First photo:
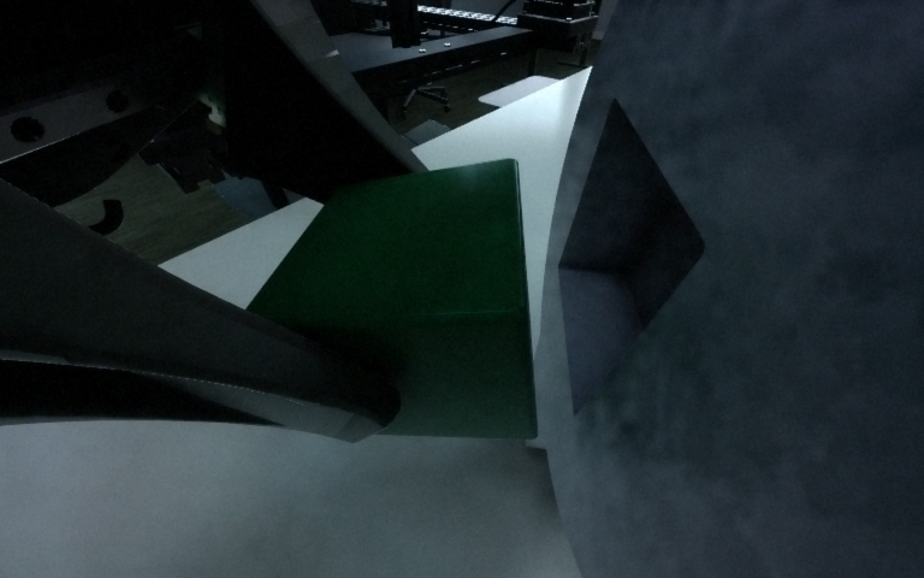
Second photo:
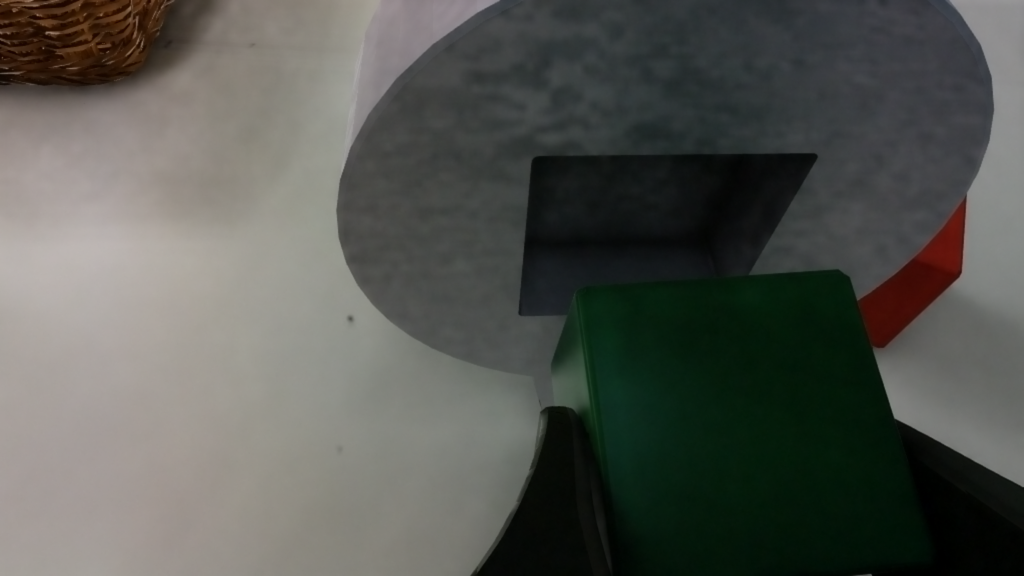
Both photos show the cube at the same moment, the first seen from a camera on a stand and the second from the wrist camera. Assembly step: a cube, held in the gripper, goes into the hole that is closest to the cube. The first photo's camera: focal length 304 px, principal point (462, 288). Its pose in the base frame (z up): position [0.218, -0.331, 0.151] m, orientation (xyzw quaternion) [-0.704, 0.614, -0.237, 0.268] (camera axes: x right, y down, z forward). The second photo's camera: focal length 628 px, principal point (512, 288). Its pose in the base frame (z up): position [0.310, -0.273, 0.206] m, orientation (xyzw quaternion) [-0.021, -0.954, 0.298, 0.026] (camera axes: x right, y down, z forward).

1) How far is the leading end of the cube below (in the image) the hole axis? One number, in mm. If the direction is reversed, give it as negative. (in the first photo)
10.2
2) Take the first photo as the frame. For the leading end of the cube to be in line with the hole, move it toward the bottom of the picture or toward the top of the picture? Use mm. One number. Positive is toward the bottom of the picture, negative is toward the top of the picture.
-10.2
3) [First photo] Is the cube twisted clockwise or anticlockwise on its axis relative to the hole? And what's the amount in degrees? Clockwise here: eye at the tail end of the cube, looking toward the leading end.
1° anticlockwise
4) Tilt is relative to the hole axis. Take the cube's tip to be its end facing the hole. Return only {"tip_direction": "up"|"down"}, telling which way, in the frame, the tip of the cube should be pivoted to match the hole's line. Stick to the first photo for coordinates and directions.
{"tip_direction": "down"}
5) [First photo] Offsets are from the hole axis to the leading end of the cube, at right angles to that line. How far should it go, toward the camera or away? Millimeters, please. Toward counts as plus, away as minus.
+2.2 mm
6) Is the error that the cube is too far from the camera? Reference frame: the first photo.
Yes
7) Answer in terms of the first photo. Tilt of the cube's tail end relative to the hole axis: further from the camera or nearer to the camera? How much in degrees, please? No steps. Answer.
7° further
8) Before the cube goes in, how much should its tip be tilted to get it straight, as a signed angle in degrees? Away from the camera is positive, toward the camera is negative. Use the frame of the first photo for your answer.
+7°
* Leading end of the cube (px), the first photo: (528, 299)
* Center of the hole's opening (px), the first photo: (593, 262)
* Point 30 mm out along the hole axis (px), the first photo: (464, 250)
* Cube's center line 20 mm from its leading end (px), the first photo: (449, 304)
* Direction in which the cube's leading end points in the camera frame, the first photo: [0.97, -0.07, -0.22]
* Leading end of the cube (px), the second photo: (675, 322)
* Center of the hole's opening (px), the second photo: (646, 247)
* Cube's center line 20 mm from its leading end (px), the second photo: (693, 416)
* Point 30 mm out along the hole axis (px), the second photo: (675, 374)
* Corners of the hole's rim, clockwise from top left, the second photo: (531, 156), (820, 153), (727, 310), (518, 316)
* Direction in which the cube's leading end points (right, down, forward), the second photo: [-0.09, -0.92, 0.38]
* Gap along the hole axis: 13.5 mm
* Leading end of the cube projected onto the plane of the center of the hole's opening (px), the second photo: (663, 270)
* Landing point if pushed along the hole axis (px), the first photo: (585, 305)
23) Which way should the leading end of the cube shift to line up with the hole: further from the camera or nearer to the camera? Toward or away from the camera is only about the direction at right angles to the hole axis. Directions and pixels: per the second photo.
Nearer
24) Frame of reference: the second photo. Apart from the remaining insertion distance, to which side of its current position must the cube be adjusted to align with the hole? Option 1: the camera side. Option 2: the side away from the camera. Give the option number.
1
